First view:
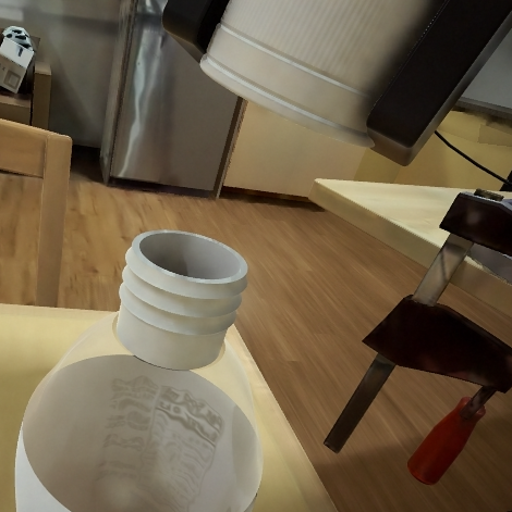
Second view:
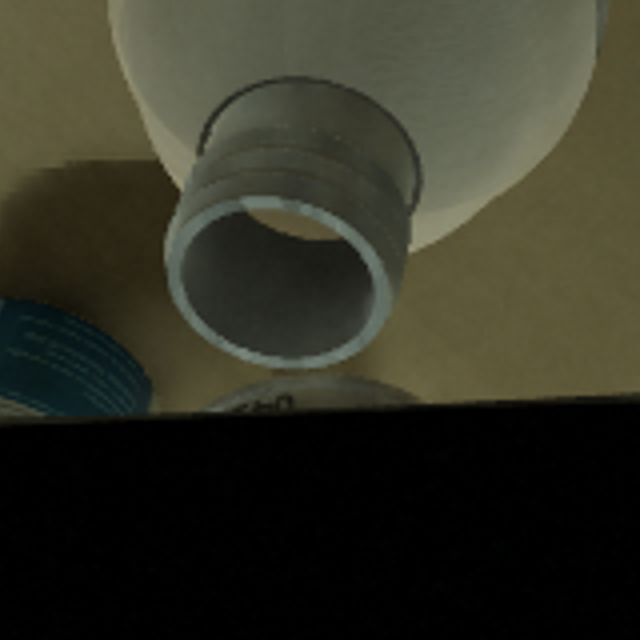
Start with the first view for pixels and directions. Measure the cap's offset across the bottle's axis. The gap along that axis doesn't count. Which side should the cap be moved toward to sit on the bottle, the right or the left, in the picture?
left

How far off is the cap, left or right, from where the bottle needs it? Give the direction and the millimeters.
9.5 mm right

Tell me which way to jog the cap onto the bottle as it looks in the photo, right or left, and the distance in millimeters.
Left, 9.5 millimeters

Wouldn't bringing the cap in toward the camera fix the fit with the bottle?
No

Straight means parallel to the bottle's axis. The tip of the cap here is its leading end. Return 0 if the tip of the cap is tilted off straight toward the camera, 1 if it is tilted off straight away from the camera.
1

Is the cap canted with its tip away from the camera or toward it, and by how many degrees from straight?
Tip away from the camera, 2°

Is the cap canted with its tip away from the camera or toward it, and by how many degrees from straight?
Tip away from the camera, 2°

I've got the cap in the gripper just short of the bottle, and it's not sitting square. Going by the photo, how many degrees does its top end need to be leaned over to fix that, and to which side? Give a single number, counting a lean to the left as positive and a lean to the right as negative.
11°
